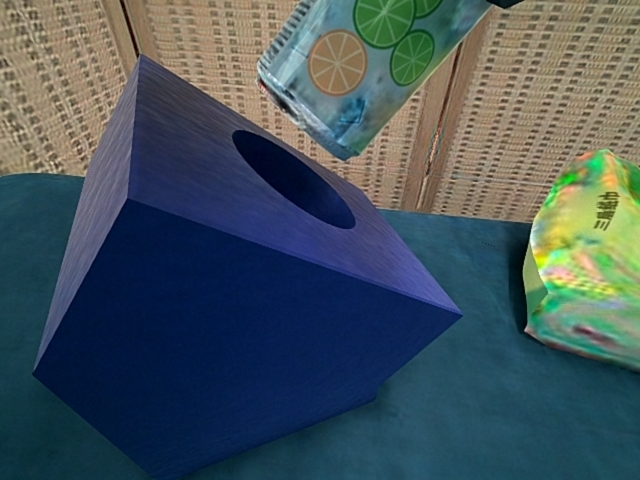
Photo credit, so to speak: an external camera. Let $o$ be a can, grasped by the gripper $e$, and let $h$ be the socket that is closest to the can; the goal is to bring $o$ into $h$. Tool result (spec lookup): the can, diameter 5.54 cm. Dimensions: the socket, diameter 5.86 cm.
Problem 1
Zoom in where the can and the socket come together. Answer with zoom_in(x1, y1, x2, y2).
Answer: zoom_in(90, 0, 460, 370)
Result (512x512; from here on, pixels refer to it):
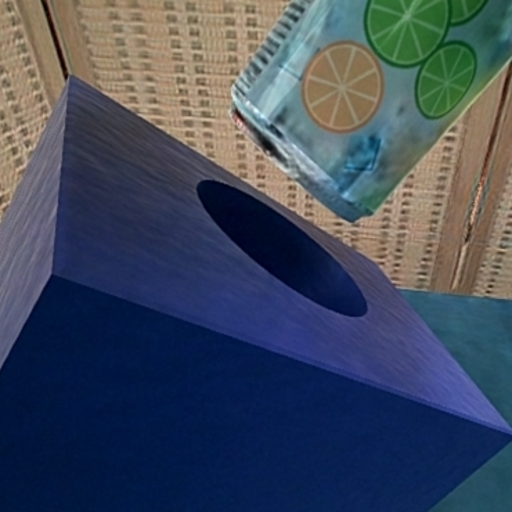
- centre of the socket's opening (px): [288, 246]
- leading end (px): [293, 169]
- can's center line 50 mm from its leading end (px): [408, 24]
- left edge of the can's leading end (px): [229, 111]
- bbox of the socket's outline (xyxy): [197, 180, 367, 317]
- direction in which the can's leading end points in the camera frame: [-0.65, 0.69, 0.31]
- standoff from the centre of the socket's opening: 15.2 mm
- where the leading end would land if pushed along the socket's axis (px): [265, 209]
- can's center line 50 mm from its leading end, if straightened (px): [402, 16]
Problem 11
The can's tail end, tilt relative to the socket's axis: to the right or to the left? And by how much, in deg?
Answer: right, 3.0°
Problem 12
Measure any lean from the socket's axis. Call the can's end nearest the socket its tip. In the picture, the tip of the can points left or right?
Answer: left
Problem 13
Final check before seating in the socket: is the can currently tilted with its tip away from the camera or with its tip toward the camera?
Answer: It is tilted with its tip 1.9° toward the camera.
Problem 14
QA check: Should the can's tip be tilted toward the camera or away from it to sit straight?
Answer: The tip should be tilted 1.9° away from the camera.
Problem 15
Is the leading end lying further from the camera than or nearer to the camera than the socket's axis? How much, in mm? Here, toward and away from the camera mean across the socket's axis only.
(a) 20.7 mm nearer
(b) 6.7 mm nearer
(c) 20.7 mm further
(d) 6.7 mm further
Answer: c
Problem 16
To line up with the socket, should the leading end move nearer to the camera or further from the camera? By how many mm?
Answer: nearer, 20.7 mm
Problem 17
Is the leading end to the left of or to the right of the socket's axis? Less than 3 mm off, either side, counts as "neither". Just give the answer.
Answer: left
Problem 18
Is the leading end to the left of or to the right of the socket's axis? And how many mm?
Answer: left, 11.9 mm
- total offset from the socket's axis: 23.9 mm
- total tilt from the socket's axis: 3.6°
